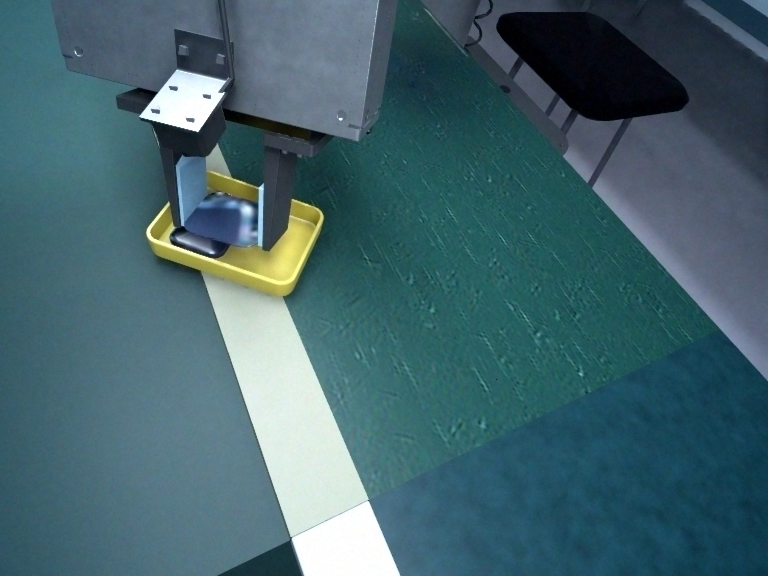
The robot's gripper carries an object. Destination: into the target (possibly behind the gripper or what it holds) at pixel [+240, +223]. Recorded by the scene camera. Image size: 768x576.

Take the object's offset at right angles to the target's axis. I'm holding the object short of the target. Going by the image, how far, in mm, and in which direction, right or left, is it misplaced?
5 mm, left
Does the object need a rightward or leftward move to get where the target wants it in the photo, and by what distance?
Rightward, 5 mm
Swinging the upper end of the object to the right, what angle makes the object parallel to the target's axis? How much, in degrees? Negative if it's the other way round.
7
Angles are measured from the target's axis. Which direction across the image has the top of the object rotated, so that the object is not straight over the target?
Left
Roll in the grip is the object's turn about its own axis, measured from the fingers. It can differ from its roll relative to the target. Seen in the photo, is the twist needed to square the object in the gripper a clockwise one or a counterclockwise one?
It's a counterclockwise twist.
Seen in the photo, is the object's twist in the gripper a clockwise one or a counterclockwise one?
It's a clockwise twist.
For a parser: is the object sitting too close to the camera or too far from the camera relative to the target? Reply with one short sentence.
It is too close to the camera.
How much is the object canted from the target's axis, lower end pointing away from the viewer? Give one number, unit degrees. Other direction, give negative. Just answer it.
-4
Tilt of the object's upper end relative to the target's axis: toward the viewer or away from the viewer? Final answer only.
Away
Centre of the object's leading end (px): [231, 220]
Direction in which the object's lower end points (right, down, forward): [-0.09, 0.62, 0.78]
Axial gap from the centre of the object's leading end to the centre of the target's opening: 11 mm
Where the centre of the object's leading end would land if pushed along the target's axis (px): [232, 231]
